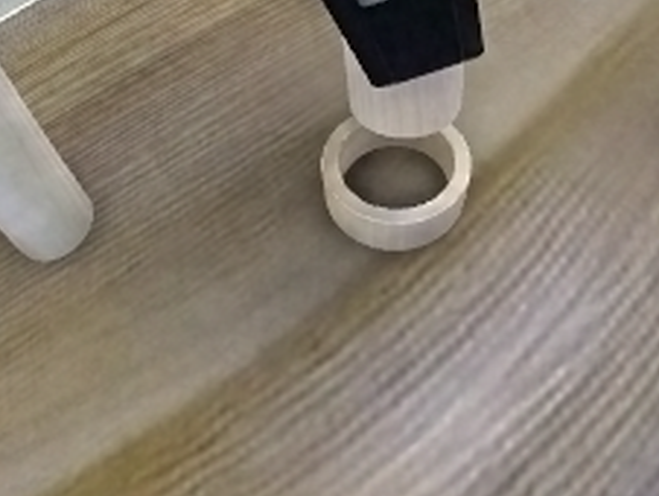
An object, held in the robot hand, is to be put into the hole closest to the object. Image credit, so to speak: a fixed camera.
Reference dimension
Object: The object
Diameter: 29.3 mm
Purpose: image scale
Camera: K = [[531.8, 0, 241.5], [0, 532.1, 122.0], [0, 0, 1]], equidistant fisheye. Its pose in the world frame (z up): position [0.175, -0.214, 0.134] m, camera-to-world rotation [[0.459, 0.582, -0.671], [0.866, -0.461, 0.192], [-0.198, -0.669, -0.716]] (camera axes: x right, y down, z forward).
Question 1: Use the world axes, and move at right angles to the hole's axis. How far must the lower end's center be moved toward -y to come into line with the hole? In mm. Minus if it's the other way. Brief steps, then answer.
Move to the right ≈ -1.9 mm, along [0.66, 0.76, 0.00]
Move away from the viewer ≈ -6.1 mm, along [-0.76, 0.66, 0.00]
y: -1.9 × 0.76 + -6.1 × 0.66 = -5.5 mm
So: 5.5
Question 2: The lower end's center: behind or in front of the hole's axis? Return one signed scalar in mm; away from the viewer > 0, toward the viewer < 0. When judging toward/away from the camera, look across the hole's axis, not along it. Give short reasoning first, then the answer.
Lower end at (405, 100), hole at (396, 158)
Gap along the axis ≈ 16.5 mm
Pushed straight in, it lands at (403, 141)
Its miss has a component of 17.1 px away from the viewer
Scale that way ≈ 2.79 px/mm
Offset = 17.1 / 2.79 = 6.1 mm
So: 6.1
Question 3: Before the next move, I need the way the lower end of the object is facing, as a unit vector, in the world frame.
[0.11, -0.05, -0.99]
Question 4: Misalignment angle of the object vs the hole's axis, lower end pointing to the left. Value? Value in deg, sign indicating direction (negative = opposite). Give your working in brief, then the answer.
Lower end at (405, 100)
10 mm back along its center line: (404, 68)
If it were straight, that would be at (406, 71)
The difference has a component of 1.3 px to the left
At about 4.0 px/mm, that's 1.3 / 4.0 = 0.3 mm
Its rear end leans asin(0.3 / 10) = 2° that way, so its lower end points to the right
So: -2
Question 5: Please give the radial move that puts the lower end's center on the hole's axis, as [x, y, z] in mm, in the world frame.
[3.4, -5.4, 0.0]
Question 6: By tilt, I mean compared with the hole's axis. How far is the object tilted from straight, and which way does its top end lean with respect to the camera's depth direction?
7 degrees, top end away from the camera
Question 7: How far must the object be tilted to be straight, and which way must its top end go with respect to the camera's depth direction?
7 degrees, top end toward the camera
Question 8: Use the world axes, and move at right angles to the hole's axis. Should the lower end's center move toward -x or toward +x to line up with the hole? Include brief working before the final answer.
Move to the right ≈ -1.9 mm, along [0.66, 0.76, 0.00]
Move away from the viewer ≈ -6.1 mm, along [-0.76, 0.66, 0.00]
x: -1.9 × 0.66 + -6.1 × -0.76 = 3.4 mm
So: +x
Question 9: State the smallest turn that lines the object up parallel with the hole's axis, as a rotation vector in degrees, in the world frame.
[3, 6, 0]
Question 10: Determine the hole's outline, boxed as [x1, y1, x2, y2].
[337, 114, 455, 208]
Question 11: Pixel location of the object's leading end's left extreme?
(350, 99)
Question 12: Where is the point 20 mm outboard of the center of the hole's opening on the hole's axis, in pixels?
(398, 107)
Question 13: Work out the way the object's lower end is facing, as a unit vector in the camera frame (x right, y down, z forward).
[0.20, 0.75, 0.63]
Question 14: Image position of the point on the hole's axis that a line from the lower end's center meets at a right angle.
(397, 117)
